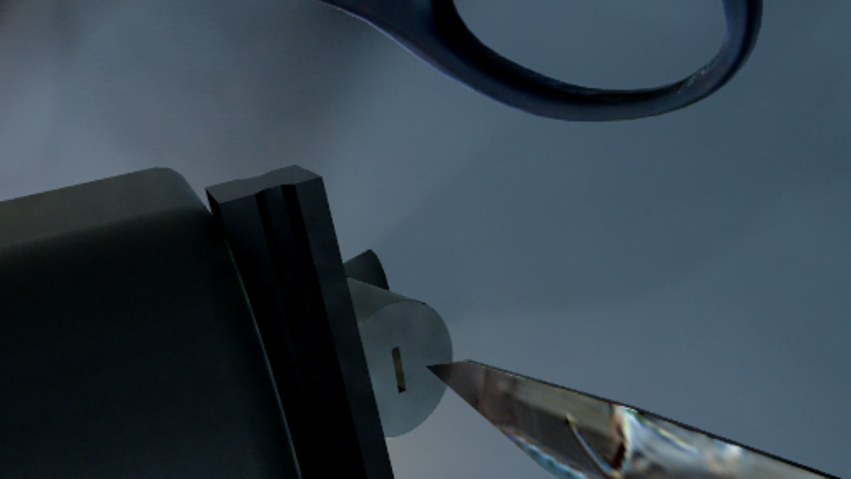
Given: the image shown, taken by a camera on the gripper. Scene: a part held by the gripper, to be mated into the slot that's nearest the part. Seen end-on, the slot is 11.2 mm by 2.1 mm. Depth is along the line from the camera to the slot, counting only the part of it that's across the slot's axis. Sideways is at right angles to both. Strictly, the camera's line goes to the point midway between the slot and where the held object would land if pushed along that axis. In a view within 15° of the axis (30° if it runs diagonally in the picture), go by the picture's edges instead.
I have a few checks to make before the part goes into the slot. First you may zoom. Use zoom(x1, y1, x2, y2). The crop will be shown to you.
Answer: zoom(350, 250, 570, 470)
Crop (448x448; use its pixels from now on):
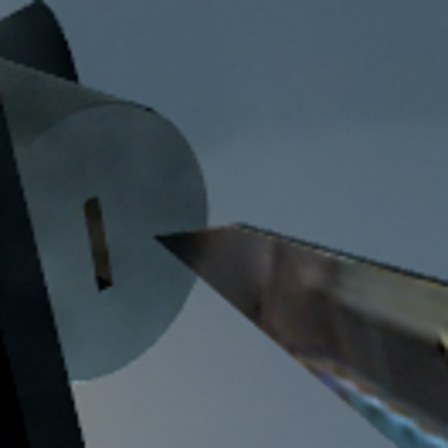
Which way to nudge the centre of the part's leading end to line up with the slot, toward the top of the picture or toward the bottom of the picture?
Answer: down
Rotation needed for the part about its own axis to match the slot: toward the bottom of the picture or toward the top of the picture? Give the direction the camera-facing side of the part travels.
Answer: down
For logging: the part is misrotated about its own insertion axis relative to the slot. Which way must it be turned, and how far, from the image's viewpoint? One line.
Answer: counterclockwise 14 degrees
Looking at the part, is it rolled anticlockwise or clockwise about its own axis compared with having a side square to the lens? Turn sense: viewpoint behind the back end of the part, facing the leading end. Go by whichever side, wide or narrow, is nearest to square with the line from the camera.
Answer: anticlockwise
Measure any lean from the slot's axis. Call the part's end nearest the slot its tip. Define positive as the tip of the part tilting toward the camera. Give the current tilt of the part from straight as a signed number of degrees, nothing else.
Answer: -9
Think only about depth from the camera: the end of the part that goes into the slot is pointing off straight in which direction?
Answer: Away from the camera
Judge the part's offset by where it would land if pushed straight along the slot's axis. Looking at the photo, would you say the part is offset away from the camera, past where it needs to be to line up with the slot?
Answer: Yes
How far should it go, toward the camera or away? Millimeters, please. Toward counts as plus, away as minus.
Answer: +3 mm
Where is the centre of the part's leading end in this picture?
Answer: (157, 234)
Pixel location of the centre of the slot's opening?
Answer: (98, 244)
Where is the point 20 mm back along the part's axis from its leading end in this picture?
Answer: (255, 276)
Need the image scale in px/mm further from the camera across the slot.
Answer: 6.8
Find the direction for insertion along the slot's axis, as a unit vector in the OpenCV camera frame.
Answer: [-0.62, -0.16, 0.77]
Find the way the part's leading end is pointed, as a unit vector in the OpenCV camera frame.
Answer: [-0.50, -0.10, 0.86]
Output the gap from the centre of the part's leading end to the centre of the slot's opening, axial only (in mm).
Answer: 5
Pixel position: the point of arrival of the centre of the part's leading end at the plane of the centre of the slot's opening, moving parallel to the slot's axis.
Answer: (130, 223)
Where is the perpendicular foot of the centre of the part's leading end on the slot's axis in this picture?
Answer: (124, 255)
